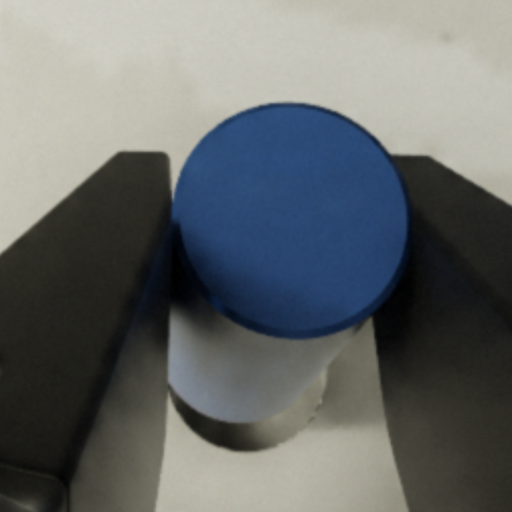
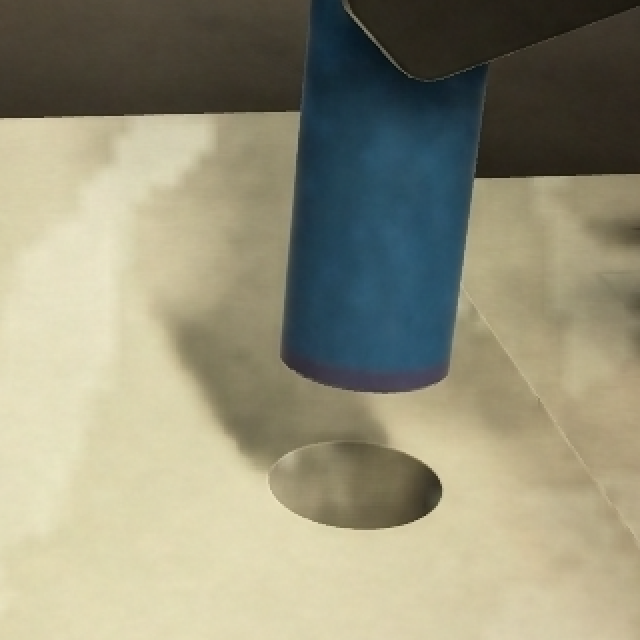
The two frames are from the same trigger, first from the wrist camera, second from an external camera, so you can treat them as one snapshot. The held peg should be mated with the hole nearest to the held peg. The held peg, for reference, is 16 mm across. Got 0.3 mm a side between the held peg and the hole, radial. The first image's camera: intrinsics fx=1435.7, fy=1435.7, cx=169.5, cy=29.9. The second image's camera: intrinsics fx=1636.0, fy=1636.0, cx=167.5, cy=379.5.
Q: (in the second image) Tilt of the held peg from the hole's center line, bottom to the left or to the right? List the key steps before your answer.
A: Bottom at (363,364)
20 mm back along its center line: (386,156)
If it were straight, that would be at (378,163)
The difference has a component of 7.4 px to the right
At about 11.25 px/mm, that's 7.4 / 11.25 = 0.7 mm
Its upper end leans asin(0.7 / 20) = 2° that way, so its bottom points to the left
=> left

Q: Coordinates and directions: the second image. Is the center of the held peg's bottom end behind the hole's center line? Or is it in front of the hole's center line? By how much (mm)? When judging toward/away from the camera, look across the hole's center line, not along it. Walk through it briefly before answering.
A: The second image: bottom at (363,364), hole at (354,482)
The first image: bottom at (238,339), hole at (246,369)
Let g be the gap along the axis, d the offset away from the second image's camera, and s the offset to the right in the second image
s ≈ 0.0 mm
In the second image it looks 11.1 mm out along the axis: 0.86 g + 0.5 d = 11.1
In the first image it looks -0.4 mm across the axis (right is positive): 0.92 d - 0.39 s = -0.4
Solving: g = 13.2 mm, d = -0.4 mm
=> in front, 0.4 mm

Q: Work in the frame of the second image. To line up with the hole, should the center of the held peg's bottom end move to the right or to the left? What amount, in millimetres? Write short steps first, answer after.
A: Bottom at (363,364), hole at (354,482)
Gap along the axis ≈ 13.1 mm
Pushed straight in, it lands at (354,484)
Its miss has a component of 0.1 px to the left
Scale that way ≈ 10.25 px/mm
Offset = 0.1 / 10.25 = 0.0 mm
=> 0.0 mm

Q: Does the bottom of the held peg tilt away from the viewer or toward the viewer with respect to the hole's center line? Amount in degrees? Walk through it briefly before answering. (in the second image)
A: If it were straight, the held peg would be seen about 64° from end-on
It's seen about 71° from end-on
Its upper end leans 71 - 64 = 7° away from the viewer, so its bottom points toward the viewer
=> toward, 7°
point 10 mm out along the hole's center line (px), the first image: (243,347)
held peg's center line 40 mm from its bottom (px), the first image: (279,246)
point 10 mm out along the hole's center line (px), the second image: (361,392)
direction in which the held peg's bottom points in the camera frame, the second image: [-0.06, 0.94, 0.35]
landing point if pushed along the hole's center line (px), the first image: (242,367)
